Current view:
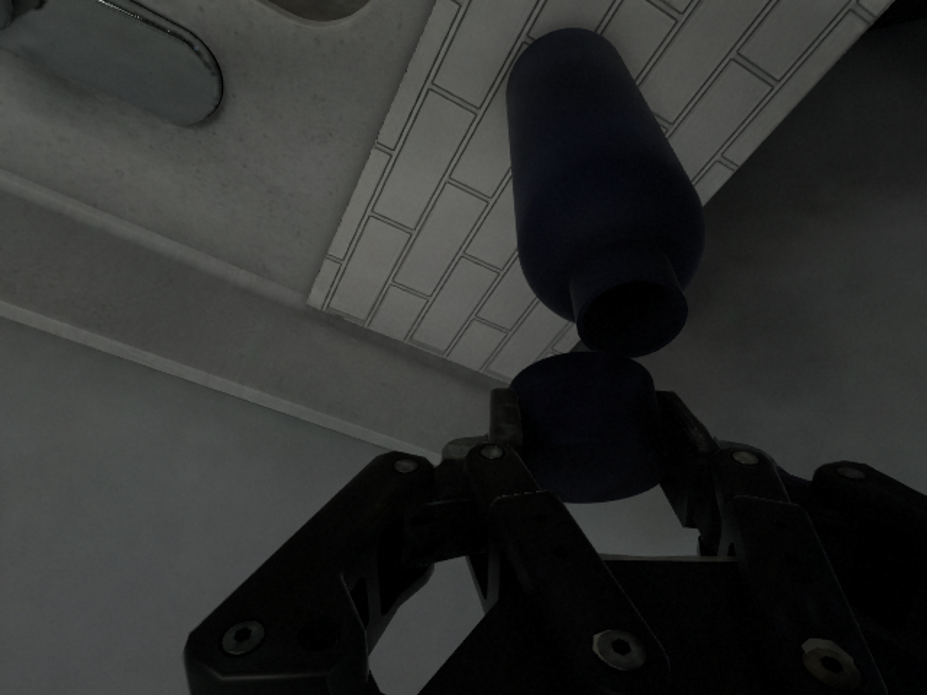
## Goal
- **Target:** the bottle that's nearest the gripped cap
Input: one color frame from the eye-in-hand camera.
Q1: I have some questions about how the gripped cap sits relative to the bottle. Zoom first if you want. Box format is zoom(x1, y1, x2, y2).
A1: zoom(340, 170, 760, 590)
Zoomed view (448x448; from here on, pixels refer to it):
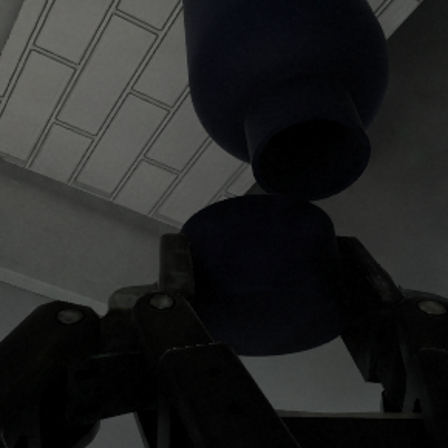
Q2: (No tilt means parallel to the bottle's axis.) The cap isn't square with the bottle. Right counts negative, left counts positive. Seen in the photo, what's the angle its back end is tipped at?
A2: 4°
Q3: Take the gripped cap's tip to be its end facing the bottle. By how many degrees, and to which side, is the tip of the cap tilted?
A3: 4° to the right
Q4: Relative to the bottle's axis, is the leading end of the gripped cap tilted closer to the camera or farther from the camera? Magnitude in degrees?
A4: 11° closer
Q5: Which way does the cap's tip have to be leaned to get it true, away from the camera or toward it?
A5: Away
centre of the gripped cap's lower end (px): x=254, y=235
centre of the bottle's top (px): x=310, y=160
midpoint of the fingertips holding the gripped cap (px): x=254, y=264
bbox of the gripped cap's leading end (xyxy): [178, 191, 333, 271]
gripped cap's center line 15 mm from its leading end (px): x=259, y=284
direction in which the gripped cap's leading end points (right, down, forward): [0.03, -0.81, 0.58]
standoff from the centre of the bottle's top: 31.6 mm
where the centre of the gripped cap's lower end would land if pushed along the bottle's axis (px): x=242, y=161
